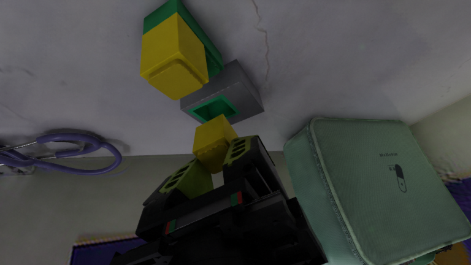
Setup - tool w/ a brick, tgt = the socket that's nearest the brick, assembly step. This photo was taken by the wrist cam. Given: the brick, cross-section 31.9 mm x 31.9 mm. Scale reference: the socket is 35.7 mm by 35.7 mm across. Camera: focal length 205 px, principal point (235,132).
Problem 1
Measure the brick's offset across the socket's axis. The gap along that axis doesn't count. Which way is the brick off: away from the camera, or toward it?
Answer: toward
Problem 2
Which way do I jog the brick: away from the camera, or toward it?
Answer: away
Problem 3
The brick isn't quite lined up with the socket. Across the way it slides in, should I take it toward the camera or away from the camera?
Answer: away
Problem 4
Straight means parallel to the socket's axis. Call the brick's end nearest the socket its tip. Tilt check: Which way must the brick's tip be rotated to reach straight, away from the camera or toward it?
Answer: The tip must be rotated 27.6° toward the camera.
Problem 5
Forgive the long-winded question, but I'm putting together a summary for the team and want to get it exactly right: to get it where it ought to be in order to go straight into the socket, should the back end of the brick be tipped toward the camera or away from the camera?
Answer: Away
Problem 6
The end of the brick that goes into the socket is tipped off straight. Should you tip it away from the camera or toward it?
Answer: toward
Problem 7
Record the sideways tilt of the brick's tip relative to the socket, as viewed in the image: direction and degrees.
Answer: Right, 4.3°
